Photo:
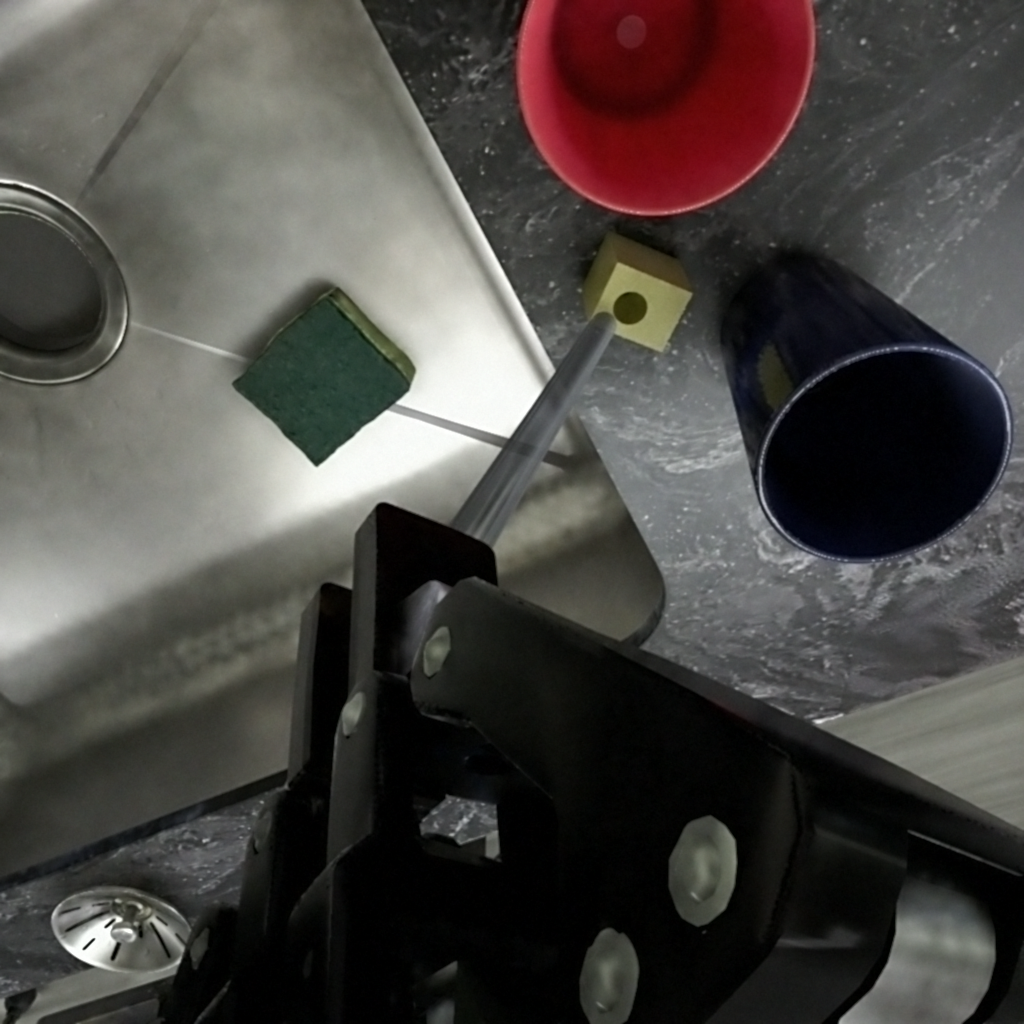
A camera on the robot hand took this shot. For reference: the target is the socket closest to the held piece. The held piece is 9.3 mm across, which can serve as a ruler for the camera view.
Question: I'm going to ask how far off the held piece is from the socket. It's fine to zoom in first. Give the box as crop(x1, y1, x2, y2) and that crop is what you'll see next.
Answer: crop(540, 240, 680, 380)
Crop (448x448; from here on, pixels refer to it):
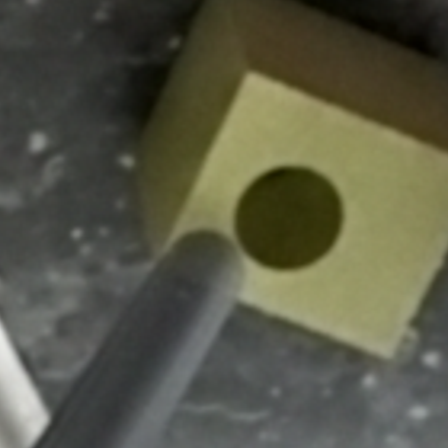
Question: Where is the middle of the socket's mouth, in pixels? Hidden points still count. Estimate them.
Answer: (288, 218)
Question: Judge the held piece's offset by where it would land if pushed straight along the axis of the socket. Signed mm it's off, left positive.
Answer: 10 mm
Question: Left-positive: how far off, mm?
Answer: 10 mm
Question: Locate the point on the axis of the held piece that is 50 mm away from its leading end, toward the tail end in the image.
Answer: (130, 388)
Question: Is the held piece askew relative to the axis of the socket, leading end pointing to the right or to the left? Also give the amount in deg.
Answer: Right, 10°
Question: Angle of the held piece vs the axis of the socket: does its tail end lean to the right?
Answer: No
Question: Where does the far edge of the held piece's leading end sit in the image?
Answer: (212, 311)
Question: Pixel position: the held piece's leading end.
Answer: (203, 270)
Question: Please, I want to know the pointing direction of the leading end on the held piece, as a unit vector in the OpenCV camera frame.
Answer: [0.23, -0.40, 0.89]
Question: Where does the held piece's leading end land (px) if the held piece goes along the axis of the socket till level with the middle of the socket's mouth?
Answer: (202, 263)
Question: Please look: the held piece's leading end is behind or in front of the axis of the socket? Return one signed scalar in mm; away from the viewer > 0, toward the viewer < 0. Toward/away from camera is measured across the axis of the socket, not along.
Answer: 2
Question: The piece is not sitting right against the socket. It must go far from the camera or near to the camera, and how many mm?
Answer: Near to the camera, by 2 mm.
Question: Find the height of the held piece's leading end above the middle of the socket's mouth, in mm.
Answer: 2 mm
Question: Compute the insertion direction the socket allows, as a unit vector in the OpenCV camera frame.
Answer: [0.00, -0.53, 0.84]
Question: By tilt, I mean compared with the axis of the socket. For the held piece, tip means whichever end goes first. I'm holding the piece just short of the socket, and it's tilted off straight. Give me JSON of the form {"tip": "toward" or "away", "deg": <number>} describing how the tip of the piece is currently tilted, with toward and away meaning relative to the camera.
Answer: {"tip": "away", "deg": 11}
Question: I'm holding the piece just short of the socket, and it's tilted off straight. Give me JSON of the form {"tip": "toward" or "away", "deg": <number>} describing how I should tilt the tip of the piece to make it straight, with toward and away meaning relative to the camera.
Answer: {"tip": "toward", "deg": 11}
